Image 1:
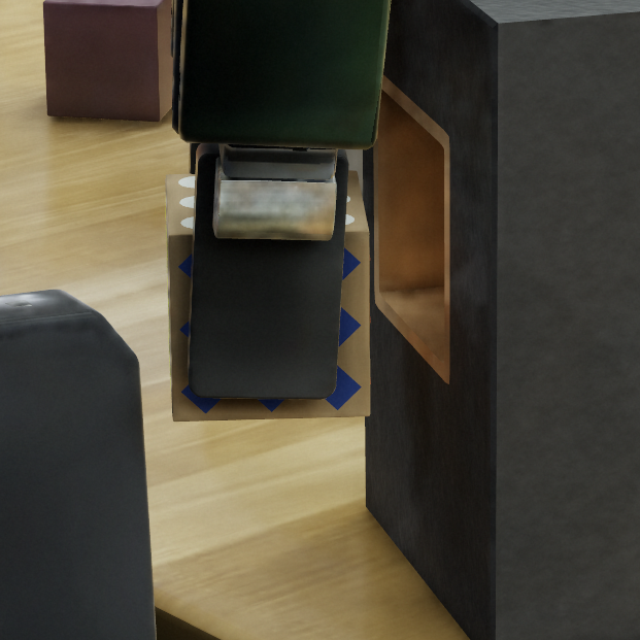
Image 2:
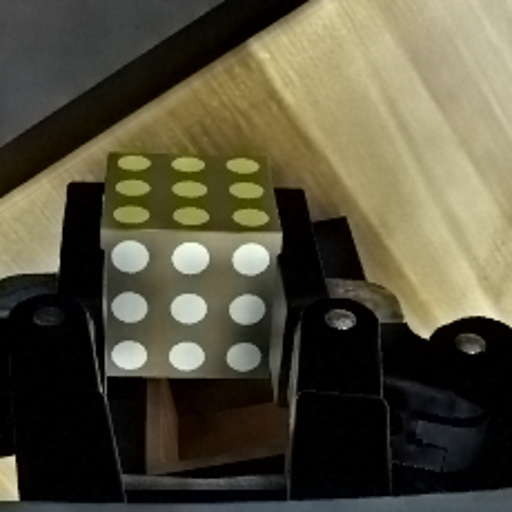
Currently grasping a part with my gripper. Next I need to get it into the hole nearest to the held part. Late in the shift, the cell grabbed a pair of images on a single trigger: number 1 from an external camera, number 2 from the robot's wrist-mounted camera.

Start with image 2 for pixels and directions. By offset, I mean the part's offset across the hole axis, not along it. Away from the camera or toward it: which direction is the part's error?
Away from the camera.
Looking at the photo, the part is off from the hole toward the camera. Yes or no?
No
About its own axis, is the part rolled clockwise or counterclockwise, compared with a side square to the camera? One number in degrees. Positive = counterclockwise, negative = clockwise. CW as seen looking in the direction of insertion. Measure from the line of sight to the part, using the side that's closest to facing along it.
2
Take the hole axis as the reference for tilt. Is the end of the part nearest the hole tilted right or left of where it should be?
left
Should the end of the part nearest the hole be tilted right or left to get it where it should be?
right
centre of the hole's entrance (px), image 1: (410, 223)
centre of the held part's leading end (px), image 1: (364, 291)
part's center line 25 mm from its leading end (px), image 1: (198, 295)
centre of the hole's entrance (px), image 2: (251, 387)
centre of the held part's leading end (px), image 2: (184, 332)
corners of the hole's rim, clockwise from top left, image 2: (159, 350), (331, 319), (359, 429), (160, 464)
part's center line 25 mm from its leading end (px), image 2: (188, 212)
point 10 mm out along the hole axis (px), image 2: (242, 344)
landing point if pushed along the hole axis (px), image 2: (194, 376)
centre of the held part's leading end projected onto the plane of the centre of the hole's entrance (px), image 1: (431, 284)
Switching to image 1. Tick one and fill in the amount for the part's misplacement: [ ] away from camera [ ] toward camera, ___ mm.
Toward camera, 7.7 mm
